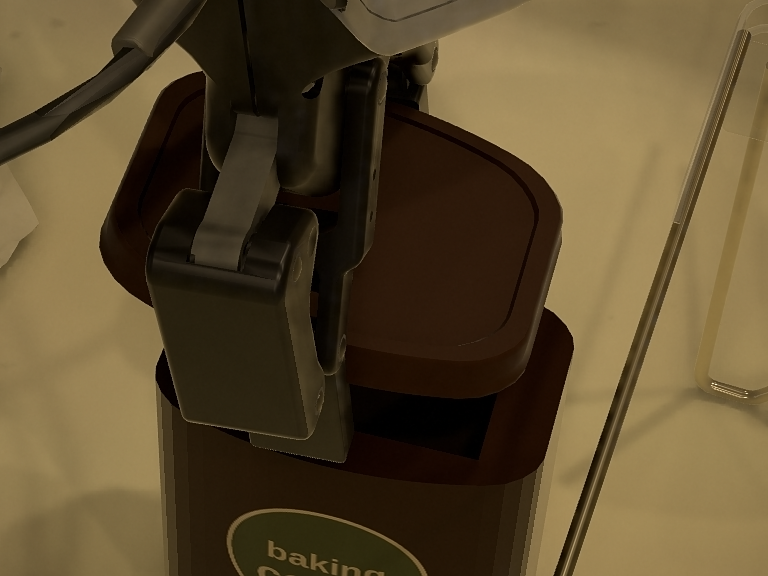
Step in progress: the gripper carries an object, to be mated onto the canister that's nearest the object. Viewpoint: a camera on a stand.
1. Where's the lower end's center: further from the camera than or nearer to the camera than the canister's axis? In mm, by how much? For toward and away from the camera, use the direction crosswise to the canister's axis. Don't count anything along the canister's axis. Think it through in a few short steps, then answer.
Lower end at (333, 242), canister at (366, 357)
Gap along the axis ≈ 32.9 mm
Pushed straight on, it lands at (329, 334)
Its miss has a component of 21.6 px further from the camera
Scale that way ≈ 3.37 px/mm
Offset = 21.6 / 3.37 = 6.4 mm
Final answer: Further, 6.4 mm
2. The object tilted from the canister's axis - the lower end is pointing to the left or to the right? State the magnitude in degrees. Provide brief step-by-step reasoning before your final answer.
Lower end at (333, 242)
10 mm back along its center line: (339, 216)
If it were straight, that would be at (334, 212)
The difference has a component of 5.1 px to the right
At about 4.54 px/mm, that's 5.1 / 4.54 = 1.1 mm
Its tail end leans asin(1.1 / 10) = 6° that way, so its lower end points to the left
Final answer: Left, 6°
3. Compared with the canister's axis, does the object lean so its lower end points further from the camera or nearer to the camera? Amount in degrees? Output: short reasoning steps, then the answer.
Lower end at (333, 242)
10 mm back along its center line: (339, 216)
If it were straight, that would be at (334, 212)
The difference has a component of 3.1 px nearer to the camera
At about 3.41 px/mm, that's 3.1 / 3.41 = 0.9 mm
Its tail end leans asin(0.9 / 10) = 5° that way, so its lower end points further from the camera
Final answer: Further, 5°
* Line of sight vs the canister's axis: 38°
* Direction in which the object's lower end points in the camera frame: [-0.15, 0.55, 0.82]
